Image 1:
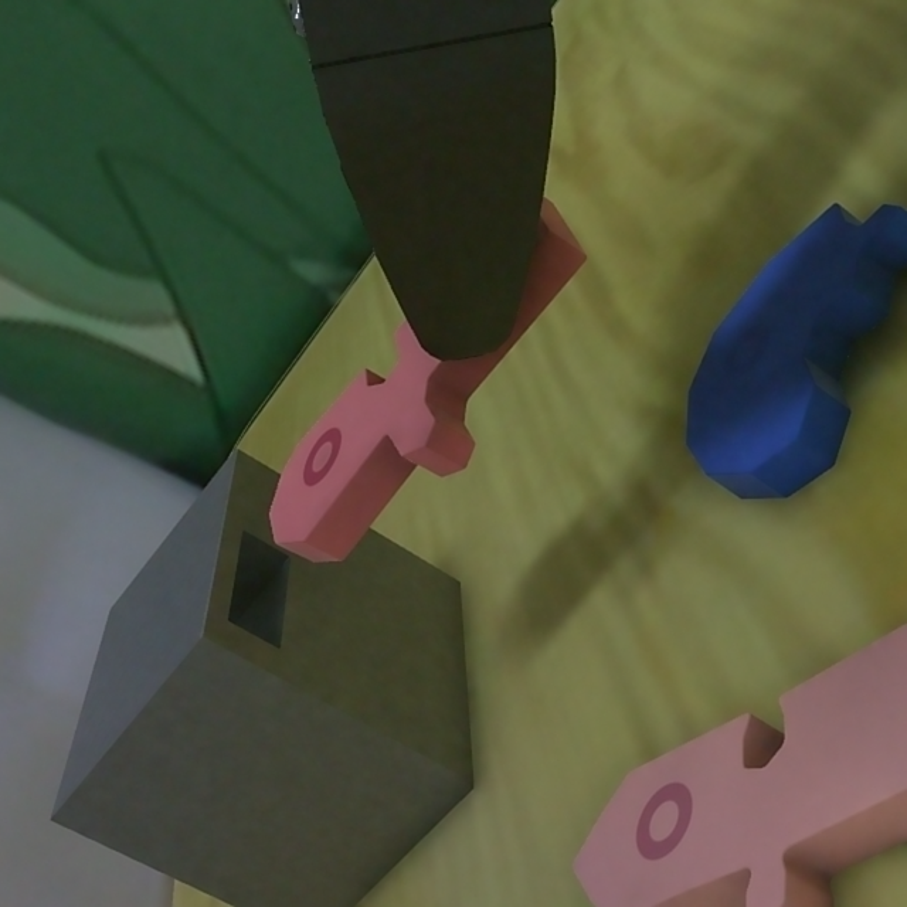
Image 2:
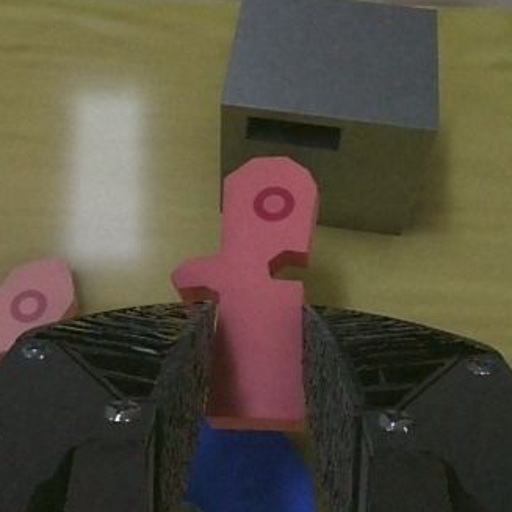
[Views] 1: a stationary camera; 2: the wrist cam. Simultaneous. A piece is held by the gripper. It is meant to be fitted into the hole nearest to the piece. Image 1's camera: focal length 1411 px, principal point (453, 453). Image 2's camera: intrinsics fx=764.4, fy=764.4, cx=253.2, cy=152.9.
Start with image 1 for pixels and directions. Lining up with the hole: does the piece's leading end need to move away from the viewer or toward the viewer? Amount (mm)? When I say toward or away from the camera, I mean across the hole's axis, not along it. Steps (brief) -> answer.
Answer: Image 1: leading end at (290, 537), hole at (260, 587)
Image 2: leading end at (272, 165), hole at (293, 133)
Let g be the gap along the axis, d the offset away from image 1's camera, and s the offset to the right in image 1
s ≈ -1.5 mm
In image 1 it looks 8.8 mm out along the axis: 0.85 g + 0.53 d = 8.8
In image 2 it looks -4.1 mm across the axis (right is positive): 0.95 d - 0.31 s = -4.1
Solving: g = 13.3 mm, d = -4.8 mm
Answer: 4.8 mm away
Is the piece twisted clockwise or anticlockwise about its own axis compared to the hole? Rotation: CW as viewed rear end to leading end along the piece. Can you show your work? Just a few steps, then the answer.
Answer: Across its leading end, its midline runs from (270, 528) to (309, 547)
Matched to the hole, that would run from (270, 526) to (309, 549)
So it's rolled about 9° anticlockwise
Answer: Anticlockwise
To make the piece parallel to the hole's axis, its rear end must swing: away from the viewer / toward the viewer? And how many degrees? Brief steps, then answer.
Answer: Leading end at (290, 537)
50 mm back along its center line: (484, 298)
If it were straight, that would be at (483, 304)
The difference has a component of 5.9 px away from the viewer
At about 2.06 px/mm, that's 5.9 / 2.06 = 2.9 mm
Its rear end leans asin(2.9 / 50) = 3° that way, so its leading end points toward the viewer
Answer: 3° toward
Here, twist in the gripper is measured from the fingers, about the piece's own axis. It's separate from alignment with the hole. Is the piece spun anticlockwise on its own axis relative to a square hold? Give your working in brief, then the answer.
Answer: Across its leading end, its midline runs from (270, 528) to (309, 547)
Square in the fingers, that would run from (270, 526) to (309, 549)
So it's rolled about 8° anticlockwise
Answer: Yes
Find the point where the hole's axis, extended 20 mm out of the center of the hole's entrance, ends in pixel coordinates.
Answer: (330, 504)
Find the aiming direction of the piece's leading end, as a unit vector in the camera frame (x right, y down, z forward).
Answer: [-0.61, 0.72, 0.34]
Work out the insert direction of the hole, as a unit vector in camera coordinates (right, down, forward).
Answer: [-0.60, 0.70, 0.39]
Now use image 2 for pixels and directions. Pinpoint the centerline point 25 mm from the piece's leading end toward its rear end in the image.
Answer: (266, 250)
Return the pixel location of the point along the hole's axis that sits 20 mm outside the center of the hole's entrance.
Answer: (285, 194)
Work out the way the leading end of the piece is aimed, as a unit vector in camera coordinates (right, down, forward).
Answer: [0.07, -0.79, 0.60]
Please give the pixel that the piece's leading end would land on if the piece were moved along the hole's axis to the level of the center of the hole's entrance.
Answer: (278, 124)
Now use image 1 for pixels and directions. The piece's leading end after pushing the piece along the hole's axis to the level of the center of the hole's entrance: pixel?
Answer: (243, 593)
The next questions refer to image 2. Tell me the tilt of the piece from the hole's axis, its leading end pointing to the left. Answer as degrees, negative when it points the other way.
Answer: 3
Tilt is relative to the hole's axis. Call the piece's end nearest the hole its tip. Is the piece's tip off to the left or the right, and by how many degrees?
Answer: The left, 3°
